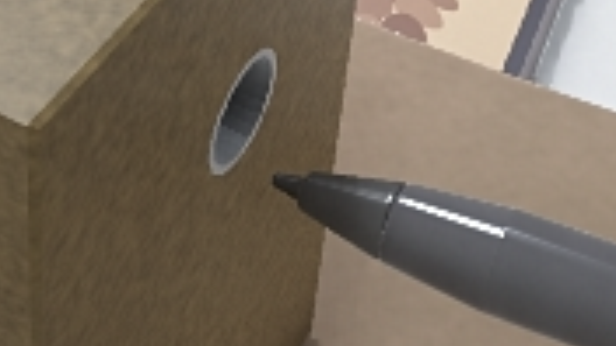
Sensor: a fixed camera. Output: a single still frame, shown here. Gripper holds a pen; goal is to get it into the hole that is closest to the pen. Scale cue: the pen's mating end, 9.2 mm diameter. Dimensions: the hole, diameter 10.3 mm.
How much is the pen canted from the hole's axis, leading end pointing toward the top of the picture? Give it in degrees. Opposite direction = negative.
-3
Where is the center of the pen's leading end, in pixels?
(271, 177)
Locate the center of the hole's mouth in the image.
(243, 111)
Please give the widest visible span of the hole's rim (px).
119 px
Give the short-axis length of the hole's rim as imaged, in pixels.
35 px
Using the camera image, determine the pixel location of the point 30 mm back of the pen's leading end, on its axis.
(592, 294)
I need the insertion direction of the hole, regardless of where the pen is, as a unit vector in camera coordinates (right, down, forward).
[-0.91, -0.33, 0.24]
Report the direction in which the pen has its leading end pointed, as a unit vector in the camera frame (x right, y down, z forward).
[-0.93, -0.27, 0.26]
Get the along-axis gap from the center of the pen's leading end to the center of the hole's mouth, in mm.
4.3 mm
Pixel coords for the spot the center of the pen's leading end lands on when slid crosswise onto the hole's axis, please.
(286, 129)
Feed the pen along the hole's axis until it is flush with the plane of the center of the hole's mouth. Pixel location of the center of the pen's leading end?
(228, 159)
